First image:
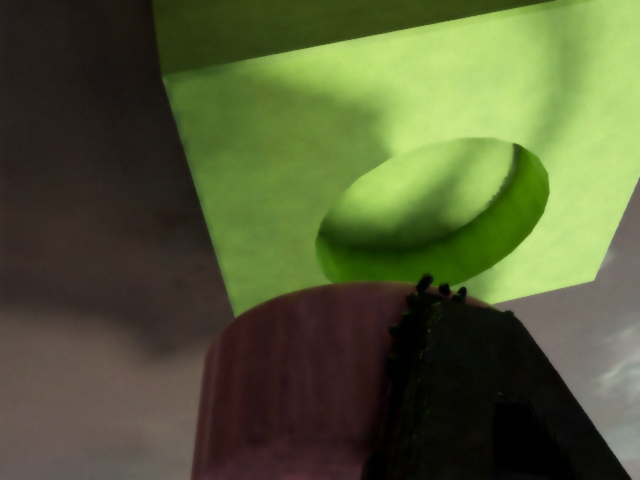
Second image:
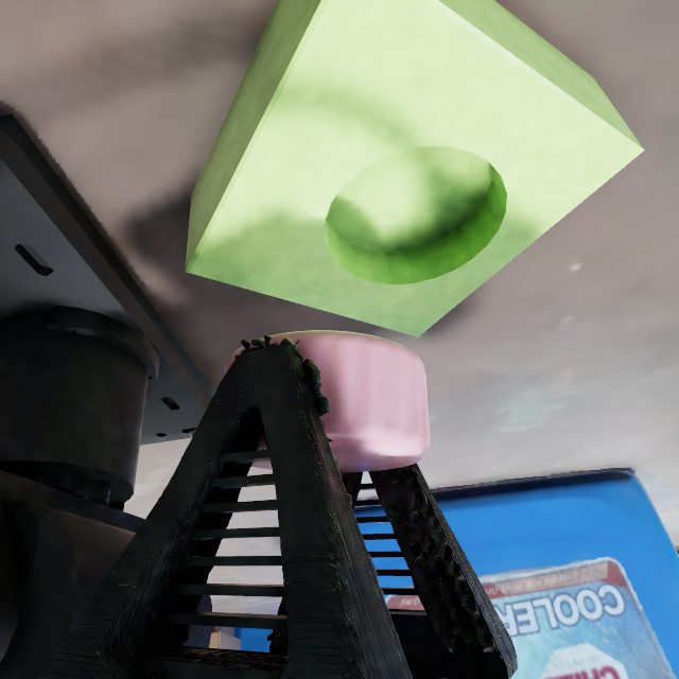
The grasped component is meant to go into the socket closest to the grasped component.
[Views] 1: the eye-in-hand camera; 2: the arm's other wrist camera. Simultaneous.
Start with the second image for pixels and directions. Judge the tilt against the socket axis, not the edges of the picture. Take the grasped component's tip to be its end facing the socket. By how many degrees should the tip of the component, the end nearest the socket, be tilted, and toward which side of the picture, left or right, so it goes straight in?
8° to the left

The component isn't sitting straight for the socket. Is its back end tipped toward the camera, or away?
Away

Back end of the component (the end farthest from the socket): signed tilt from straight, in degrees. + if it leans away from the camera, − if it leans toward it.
10°

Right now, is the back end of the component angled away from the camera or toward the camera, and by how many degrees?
Away from the camera, 10 degrees

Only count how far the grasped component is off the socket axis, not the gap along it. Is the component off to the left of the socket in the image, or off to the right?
It's off to the left.

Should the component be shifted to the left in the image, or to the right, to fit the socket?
It should be shifted to the right.

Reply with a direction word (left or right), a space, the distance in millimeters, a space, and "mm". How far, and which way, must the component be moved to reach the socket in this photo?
right 32 mm

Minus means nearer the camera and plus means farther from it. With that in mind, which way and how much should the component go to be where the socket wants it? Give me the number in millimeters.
-6 mm

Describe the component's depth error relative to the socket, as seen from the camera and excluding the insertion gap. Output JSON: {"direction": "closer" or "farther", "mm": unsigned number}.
{"direction": "farther", "mm": 6}

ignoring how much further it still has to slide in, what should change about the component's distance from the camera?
make it closer
